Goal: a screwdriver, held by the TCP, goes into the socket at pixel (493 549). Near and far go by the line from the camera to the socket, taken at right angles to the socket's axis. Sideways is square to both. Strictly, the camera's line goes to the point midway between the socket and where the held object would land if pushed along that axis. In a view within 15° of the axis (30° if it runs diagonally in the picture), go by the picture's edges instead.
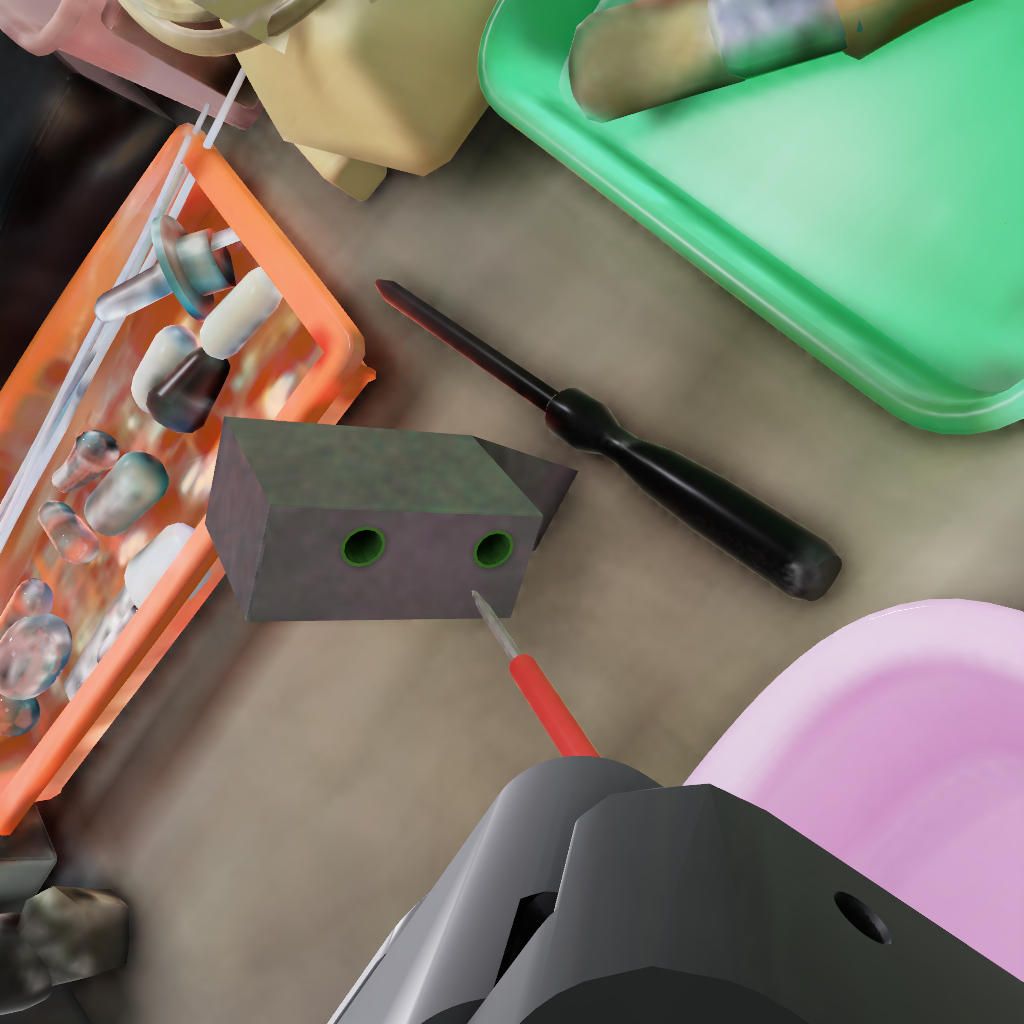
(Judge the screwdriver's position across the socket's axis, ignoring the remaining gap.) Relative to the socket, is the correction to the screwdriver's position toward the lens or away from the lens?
Away from the lens
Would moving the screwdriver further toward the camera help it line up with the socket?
No
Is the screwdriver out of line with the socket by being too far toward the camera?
Yes
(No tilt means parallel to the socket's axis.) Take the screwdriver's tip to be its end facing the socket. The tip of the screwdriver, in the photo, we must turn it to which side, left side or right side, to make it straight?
left
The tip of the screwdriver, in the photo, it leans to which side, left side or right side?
right
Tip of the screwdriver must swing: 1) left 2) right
1
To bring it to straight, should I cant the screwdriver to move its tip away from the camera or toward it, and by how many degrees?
Tip toward the camera, 2°
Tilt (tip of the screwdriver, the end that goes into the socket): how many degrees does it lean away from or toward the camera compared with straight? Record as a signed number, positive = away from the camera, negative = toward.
2°
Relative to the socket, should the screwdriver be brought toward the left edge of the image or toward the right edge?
It should be brought toward the right edge.
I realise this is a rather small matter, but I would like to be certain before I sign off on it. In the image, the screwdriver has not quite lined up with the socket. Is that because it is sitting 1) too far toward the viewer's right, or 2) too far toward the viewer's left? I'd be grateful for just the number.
2
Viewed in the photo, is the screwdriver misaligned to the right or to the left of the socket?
Left
